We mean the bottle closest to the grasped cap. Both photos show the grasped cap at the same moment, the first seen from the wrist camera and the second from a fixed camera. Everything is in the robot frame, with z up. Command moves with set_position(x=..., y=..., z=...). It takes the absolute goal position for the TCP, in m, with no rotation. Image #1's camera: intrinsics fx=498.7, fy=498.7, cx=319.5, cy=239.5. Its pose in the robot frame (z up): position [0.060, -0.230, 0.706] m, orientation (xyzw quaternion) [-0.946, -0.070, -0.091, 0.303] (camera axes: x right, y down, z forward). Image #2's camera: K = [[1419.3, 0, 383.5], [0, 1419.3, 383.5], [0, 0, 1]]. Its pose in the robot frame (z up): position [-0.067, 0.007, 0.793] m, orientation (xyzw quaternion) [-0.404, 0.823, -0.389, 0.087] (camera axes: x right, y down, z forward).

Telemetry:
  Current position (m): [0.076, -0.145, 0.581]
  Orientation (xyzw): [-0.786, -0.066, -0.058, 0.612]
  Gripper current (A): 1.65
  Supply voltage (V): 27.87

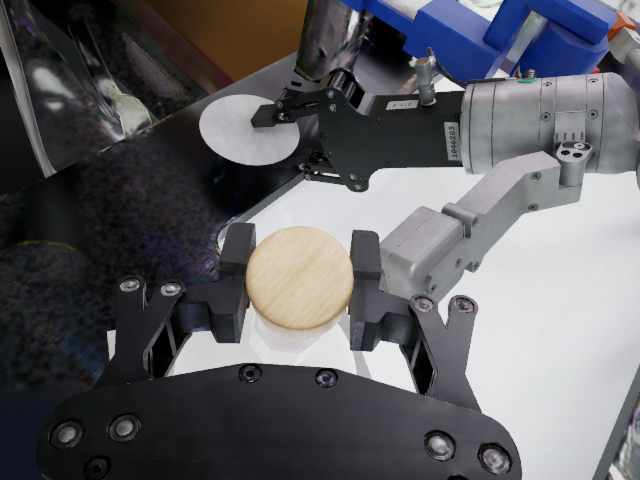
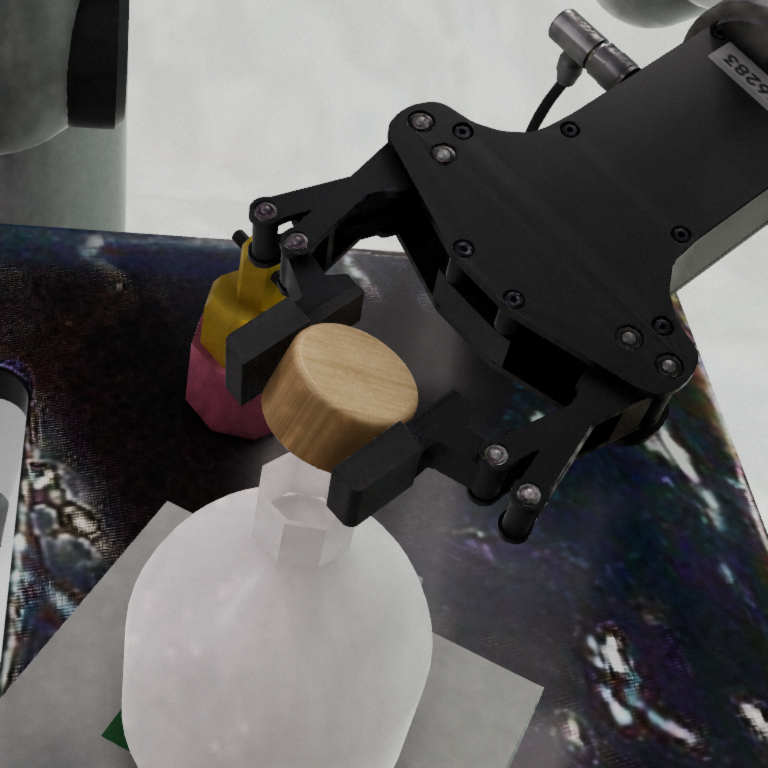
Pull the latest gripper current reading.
1.65 A
